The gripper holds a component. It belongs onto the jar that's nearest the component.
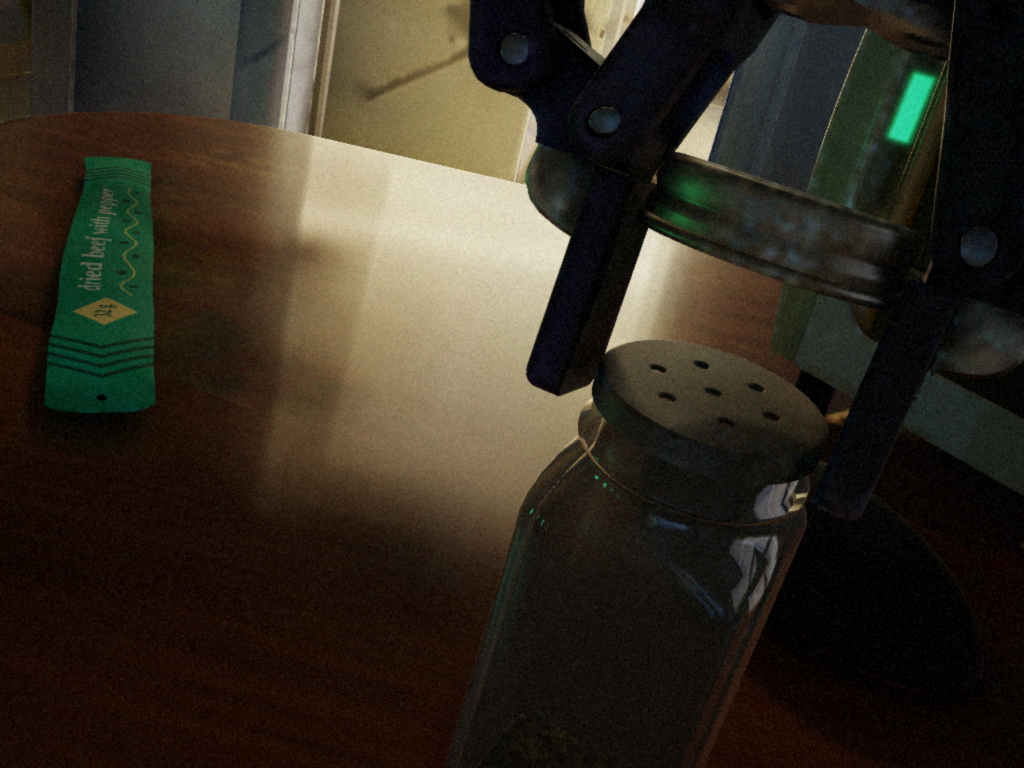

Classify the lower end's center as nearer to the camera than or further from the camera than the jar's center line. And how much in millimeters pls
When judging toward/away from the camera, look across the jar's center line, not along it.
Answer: further, 2.3 mm
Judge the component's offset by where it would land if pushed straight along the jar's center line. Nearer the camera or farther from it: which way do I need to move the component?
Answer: Nearer the camera.
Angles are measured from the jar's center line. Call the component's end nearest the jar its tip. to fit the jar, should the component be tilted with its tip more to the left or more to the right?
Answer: right
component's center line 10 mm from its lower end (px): (786, 202)
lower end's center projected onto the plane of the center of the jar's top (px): (721, 388)
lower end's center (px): (763, 261)
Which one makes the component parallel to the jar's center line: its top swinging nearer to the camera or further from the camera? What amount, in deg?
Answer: nearer, 11 degrees
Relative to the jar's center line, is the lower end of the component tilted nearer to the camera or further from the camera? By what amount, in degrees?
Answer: nearer, 11 degrees
